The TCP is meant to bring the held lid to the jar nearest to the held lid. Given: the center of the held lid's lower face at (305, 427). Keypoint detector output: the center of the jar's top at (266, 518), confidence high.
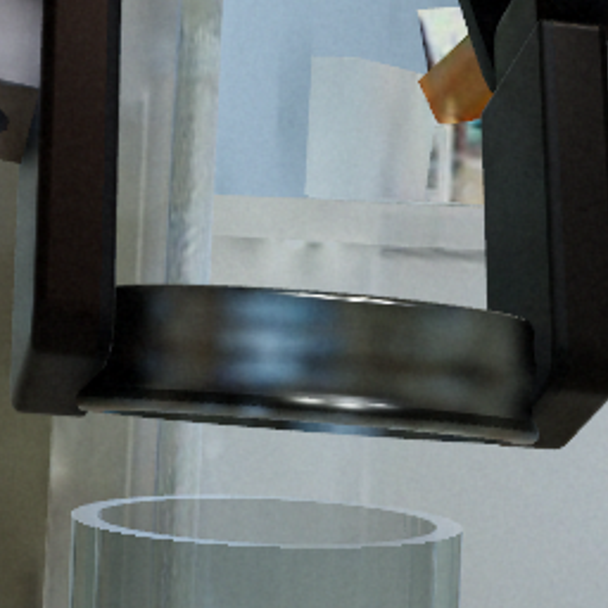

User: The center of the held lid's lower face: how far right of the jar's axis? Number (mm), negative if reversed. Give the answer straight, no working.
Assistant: 3
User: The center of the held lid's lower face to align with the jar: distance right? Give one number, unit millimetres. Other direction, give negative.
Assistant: -3
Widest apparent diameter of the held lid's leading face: 465 px
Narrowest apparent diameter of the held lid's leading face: 12 px
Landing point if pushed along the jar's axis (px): (302, 522)
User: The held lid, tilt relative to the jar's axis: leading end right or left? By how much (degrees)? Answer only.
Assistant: 2 degrees left
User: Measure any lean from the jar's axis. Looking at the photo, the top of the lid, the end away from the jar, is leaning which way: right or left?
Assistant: right
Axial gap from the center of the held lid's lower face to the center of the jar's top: 9 mm
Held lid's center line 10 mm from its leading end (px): (313, 321)
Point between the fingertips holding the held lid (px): (306, 416)
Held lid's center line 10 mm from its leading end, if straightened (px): (309, 321)
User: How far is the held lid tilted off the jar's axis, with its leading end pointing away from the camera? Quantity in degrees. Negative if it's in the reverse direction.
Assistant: -7
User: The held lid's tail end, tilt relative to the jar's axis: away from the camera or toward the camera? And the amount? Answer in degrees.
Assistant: 7 degrees away
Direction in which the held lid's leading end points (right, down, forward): [-0.08, 0.99, -0.11]
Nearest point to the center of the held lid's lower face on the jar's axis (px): (270, 423)
